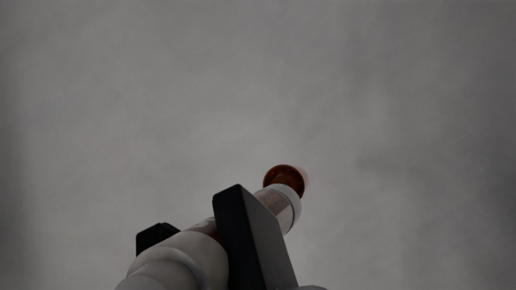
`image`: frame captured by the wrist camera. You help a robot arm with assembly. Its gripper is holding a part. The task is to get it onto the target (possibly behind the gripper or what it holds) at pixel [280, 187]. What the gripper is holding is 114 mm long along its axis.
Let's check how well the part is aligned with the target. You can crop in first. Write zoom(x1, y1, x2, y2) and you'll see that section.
zoom(240, 140, 340, 240)
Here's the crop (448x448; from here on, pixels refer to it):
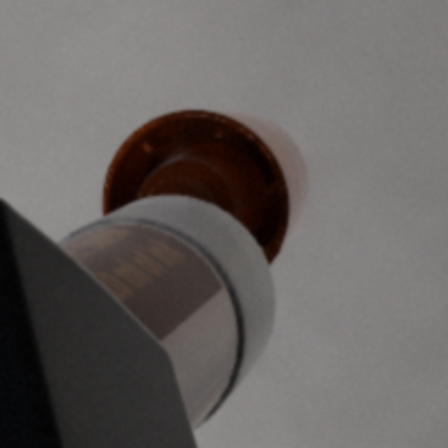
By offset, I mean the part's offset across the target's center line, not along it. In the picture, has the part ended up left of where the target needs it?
No
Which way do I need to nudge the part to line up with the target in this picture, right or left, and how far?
Left, 1.5 mm
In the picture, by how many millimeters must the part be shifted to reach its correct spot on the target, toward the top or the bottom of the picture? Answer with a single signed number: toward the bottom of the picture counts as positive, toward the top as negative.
-6.3 mm
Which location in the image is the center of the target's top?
(181, 211)
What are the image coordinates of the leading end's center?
(173, 298)
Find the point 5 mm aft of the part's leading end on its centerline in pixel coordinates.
(160, 308)
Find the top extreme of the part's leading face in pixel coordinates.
(173, 194)
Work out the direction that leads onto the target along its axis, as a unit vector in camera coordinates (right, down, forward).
[0.27, -0.01, 0.96]
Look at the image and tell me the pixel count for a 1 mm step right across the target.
10.7
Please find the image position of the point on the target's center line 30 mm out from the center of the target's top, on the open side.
(96, 254)
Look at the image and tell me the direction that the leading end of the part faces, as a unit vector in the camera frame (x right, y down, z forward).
[0.26, -0.03, 0.97]
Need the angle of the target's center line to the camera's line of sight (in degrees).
14°
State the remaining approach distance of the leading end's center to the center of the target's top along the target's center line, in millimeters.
Can't tell exactly when looking along the axis: about 0 to 17 mm. A side view would settle it.
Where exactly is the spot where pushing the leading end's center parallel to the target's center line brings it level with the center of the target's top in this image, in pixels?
(197, 281)
